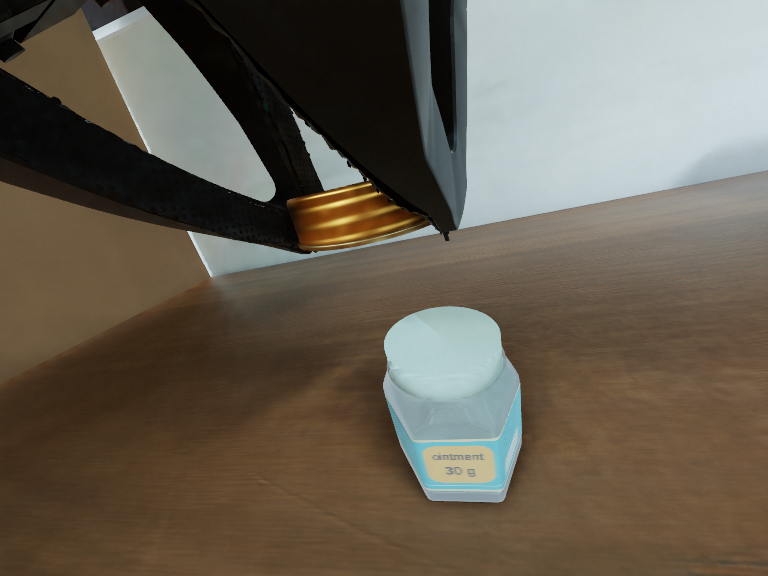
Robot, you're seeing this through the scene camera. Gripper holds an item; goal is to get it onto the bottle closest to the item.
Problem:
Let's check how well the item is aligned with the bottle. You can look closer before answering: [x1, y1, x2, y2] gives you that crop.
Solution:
[280, 190, 600, 510]
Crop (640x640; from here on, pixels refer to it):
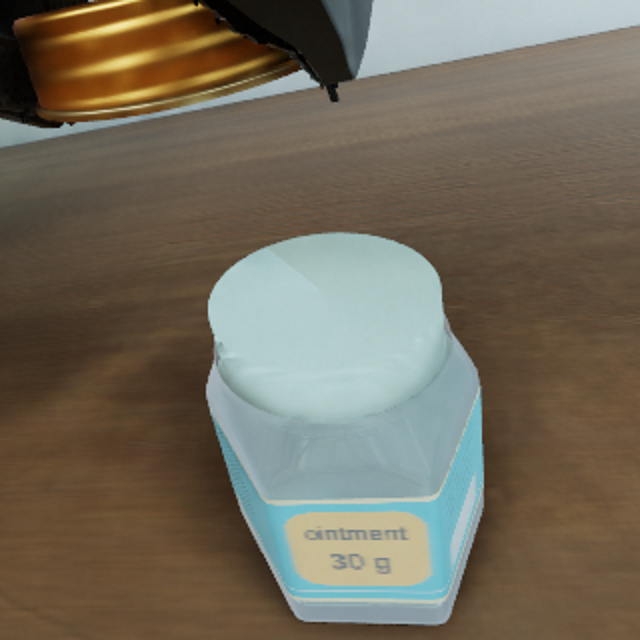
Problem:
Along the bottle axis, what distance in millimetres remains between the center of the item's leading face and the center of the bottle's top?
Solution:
34.9 mm
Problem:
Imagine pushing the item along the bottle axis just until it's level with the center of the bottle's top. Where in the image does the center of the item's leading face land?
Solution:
(237, 289)
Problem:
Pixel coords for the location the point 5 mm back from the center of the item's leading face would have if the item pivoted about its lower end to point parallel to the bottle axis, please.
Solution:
(176, 36)
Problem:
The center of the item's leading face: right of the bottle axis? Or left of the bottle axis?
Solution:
left
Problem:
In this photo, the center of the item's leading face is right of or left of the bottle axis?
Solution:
left
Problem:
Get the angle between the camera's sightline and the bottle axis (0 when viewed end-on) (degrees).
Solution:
56
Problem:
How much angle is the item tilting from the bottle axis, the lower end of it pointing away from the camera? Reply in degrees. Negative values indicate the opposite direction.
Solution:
1
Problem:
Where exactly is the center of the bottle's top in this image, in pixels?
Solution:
(318, 288)
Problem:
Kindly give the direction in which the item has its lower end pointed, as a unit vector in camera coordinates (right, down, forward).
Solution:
[0.21, 0.90, 0.39]
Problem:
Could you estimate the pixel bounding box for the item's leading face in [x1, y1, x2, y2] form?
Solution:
[37, 36, 337, 124]
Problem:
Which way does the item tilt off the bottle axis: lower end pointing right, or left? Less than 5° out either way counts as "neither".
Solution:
neither
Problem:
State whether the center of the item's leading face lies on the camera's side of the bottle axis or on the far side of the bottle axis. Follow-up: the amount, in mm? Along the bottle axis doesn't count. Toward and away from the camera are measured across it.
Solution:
3.9 mm to the far side
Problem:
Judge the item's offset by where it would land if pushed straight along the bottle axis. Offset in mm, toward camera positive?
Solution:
-3.9 mm
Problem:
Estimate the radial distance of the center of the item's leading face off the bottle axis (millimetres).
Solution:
12.8
